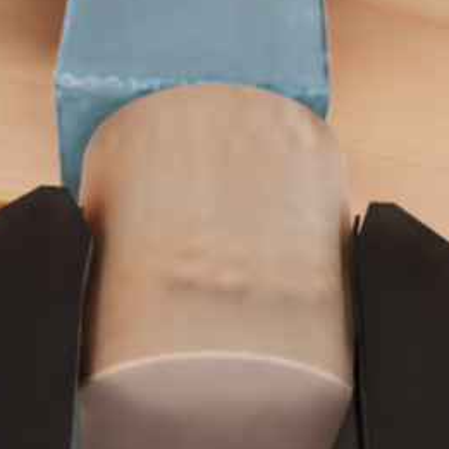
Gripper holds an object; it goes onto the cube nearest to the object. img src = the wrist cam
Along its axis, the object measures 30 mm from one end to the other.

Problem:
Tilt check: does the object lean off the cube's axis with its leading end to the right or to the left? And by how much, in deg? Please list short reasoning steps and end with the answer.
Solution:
Leading end at [215, 165]
30 mm back along its center line: [212, 423]
If it were straight, that would be at [208, 421]
The difference has a component of 4.2 px to the right
At about 10.73 px/mm, that's 4.2 / 10.73 = 0.4 mm
Its rear end leans asin(0.4 / 30) = 1° that way, so its leading end points to the left
Answer: 1° left

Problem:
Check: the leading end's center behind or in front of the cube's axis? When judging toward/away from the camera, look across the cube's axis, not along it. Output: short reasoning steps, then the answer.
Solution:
Leading end at [215, 165], cube at [186, 175]
Gap along the axis ≈ 0.5 mm
Pushed straight on, it lands at [215, 162]
Its miss has a component of 14.3 px toward the viewer
Scale that way ≈ 5.39 px/mm
Offset = 14.3 / 5.39 = 2.7 mm
Answer: in front

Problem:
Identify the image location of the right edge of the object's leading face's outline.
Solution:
[343, 168]

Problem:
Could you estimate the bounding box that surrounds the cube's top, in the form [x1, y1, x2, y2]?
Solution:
[49, 77, 333, 255]

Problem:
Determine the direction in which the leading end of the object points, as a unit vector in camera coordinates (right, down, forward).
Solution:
[-0.02, -0.76, 0.65]

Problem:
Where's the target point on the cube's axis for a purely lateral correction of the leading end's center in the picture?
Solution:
[186, 178]
